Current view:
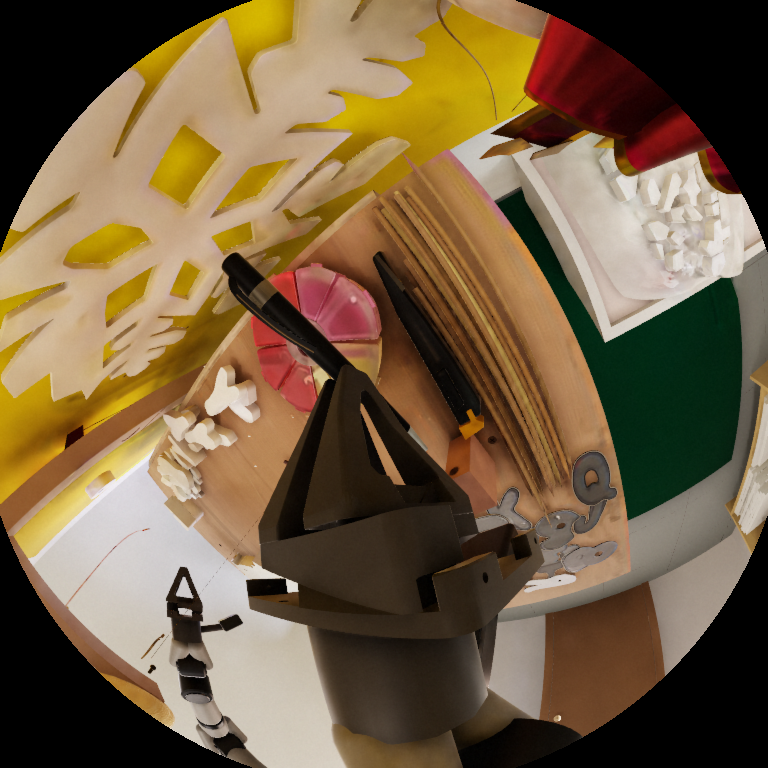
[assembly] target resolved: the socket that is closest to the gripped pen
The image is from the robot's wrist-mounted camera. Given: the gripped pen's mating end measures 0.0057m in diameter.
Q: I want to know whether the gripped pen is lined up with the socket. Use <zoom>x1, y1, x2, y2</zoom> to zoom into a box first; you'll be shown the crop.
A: <zoom>390, 410, 490, 510</zoom>
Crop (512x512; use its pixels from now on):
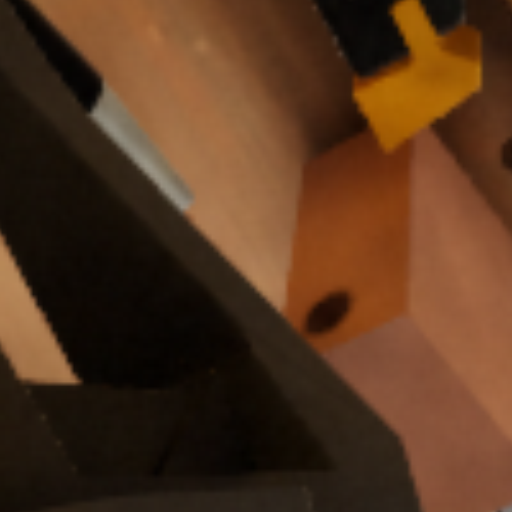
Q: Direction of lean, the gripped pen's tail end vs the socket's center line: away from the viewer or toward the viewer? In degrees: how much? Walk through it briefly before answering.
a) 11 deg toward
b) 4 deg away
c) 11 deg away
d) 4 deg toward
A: Leading end at [188, 207]
10 mm back along its center line: [134, 156]
If it were straight, that would be at [135, 145]
The difference has a component of 6.1 px toward the viewer
At about 3.27 px/mm, that's 6.1 / 3.27 = 1.9 mm
Its tail end leans asin(1.9 / 10) = 11° that way, so its leading end points away from the viewer
=> a
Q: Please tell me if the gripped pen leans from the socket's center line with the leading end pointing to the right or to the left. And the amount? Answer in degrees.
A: 5 deg right
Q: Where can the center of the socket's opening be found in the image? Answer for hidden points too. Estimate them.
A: [327, 313]
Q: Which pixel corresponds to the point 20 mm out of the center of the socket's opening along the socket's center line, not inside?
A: [233, 202]
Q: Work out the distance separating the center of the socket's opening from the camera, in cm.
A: 17.8 cm
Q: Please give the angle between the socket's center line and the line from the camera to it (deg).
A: 59
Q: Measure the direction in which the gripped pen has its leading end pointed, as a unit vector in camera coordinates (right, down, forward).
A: [0.67, 0.66, 0.33]
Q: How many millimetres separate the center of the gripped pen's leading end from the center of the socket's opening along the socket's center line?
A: 24.5 mm
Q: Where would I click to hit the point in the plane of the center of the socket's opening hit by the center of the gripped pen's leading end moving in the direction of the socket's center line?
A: [308, 344]
